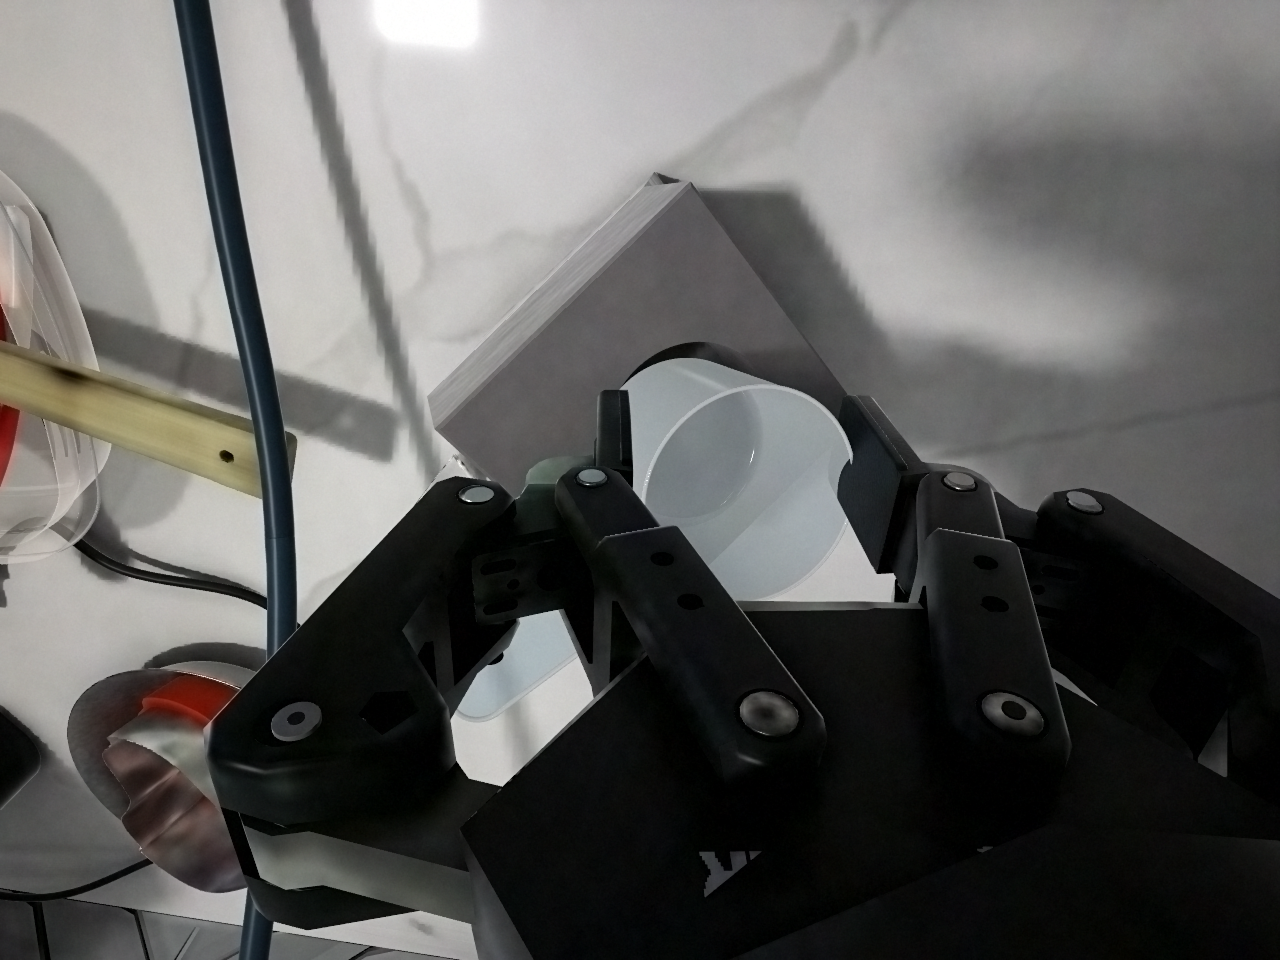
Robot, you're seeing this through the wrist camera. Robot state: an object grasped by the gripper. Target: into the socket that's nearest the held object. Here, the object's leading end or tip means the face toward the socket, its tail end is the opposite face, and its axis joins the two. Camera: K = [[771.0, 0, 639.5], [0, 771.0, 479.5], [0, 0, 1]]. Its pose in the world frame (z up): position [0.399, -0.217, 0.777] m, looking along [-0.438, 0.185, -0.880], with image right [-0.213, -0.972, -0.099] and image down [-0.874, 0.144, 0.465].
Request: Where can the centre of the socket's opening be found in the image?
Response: (693, 432)

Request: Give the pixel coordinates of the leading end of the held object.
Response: (678, 443)

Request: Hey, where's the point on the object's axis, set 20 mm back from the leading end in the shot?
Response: (705, 463)

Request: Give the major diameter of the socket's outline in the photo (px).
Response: 182

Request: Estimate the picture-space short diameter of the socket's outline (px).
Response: 162

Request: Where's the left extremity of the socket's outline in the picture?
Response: (606, 440)

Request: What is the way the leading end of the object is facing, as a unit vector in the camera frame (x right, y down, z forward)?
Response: [-0.27, -0.29, 0.92]

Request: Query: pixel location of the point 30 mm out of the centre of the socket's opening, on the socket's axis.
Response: (741, 466)

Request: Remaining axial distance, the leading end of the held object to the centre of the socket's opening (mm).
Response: 1.4 mm

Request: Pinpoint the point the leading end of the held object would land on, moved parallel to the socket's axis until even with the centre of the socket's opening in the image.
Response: (676, 442)

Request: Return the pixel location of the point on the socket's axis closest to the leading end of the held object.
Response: (695, 434)

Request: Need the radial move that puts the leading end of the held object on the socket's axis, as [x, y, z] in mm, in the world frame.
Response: [0.9, -4.6, -2.1]

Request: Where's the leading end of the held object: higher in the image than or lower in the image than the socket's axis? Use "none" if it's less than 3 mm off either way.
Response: none

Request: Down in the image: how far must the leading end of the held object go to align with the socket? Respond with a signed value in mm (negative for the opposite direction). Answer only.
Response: -2.1

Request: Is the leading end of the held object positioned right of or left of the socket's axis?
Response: Left

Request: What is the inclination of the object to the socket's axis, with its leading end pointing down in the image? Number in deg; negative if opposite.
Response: 1

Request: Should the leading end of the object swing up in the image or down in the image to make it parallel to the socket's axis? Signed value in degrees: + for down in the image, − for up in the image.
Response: -1

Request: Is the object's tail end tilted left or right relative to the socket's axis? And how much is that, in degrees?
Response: 1° left

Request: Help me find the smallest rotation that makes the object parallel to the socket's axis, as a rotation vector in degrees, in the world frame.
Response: [1, -2, -1]
